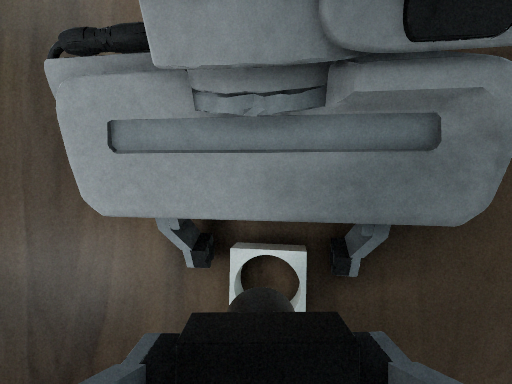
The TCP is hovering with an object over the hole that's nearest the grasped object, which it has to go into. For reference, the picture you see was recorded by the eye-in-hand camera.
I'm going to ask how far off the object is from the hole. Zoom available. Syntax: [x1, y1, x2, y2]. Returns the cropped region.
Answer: [200, 194, 390, 384]
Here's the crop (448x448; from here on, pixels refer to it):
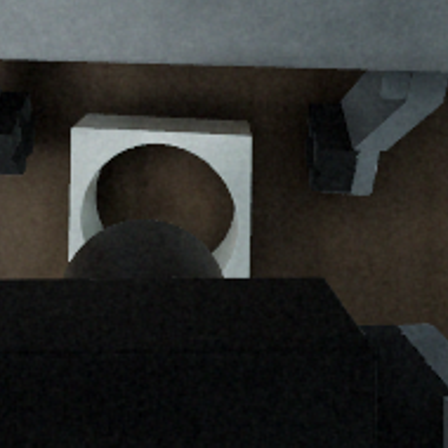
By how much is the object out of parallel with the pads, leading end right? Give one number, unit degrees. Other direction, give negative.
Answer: 0
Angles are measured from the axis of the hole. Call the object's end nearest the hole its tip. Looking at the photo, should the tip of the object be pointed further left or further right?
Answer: It should be pointed further right.
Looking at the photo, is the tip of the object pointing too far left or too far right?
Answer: It's pointing too far left.
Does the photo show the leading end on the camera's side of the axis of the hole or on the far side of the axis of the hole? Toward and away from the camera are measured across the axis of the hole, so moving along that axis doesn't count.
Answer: far side
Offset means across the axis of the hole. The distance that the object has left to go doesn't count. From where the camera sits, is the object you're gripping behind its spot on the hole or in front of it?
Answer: Behind
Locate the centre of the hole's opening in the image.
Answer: (158, 222)
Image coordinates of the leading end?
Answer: (143, 303)
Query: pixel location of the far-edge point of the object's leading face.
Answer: (122, 385)
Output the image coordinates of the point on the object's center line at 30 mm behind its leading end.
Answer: (148, 395)
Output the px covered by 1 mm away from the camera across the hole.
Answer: 3.8
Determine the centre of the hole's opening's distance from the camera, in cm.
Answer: 17.1 cm
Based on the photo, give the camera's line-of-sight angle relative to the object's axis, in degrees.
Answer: 27°
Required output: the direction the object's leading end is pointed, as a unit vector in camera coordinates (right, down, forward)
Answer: [-0.01, 0.00, 1.00]
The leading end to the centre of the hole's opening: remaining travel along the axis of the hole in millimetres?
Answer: 30.5 mm
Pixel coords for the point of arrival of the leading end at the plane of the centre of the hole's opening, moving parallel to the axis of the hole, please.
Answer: (157, 245)
